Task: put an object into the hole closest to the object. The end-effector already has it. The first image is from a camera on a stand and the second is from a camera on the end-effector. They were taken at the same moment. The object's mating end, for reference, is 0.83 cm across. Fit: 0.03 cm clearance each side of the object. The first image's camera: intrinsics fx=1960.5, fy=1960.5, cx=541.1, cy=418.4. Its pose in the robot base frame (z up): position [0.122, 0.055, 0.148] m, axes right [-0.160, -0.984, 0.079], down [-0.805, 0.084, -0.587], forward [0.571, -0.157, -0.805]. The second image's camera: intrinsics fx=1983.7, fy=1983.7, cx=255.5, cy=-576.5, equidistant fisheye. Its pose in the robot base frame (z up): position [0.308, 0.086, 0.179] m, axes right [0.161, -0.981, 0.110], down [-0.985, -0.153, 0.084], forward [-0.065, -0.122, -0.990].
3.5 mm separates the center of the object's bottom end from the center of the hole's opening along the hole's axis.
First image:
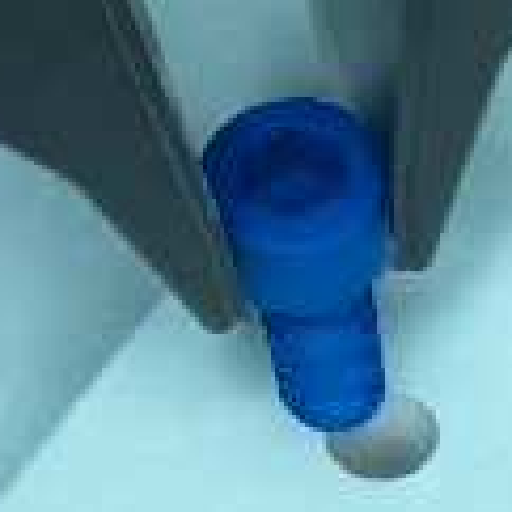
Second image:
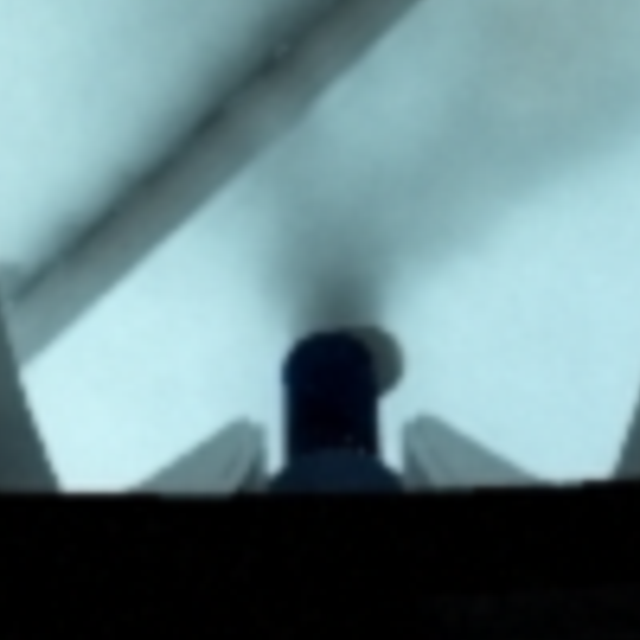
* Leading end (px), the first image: (333, 389)
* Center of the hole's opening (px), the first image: (381, 432)
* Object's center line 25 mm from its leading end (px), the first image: (294, 200)
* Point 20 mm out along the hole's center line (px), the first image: (385, 269)
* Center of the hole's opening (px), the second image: (357, 366)
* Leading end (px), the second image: (328, 364)
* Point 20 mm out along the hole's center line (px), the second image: (394, 486)
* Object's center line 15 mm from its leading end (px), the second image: (331, 466)
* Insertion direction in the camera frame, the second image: [-0.11, -0.08, 0.99]
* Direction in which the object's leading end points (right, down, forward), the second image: [0.01, -0.16, 0.99]
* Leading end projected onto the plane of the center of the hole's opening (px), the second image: (323, 345)
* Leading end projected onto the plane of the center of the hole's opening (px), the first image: (333, 415)

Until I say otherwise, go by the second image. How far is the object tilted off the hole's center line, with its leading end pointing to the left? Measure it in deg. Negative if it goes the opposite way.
-7.9

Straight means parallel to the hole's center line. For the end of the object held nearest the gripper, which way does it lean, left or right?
left

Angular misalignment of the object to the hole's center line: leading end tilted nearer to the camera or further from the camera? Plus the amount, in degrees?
Nearer, 2.4°

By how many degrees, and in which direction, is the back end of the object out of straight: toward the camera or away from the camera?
2.4°, away from the camera

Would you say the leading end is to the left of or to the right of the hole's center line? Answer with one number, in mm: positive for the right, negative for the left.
-2.5

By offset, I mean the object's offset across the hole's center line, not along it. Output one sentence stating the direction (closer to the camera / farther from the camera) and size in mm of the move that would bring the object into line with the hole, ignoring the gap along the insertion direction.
Move it 3.3 mm farther from the camera.

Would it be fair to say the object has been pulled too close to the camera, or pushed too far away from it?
pulled

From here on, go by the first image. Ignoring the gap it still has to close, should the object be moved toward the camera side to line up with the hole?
Yes

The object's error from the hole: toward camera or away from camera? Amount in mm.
Away from camera, 1.6 mm.
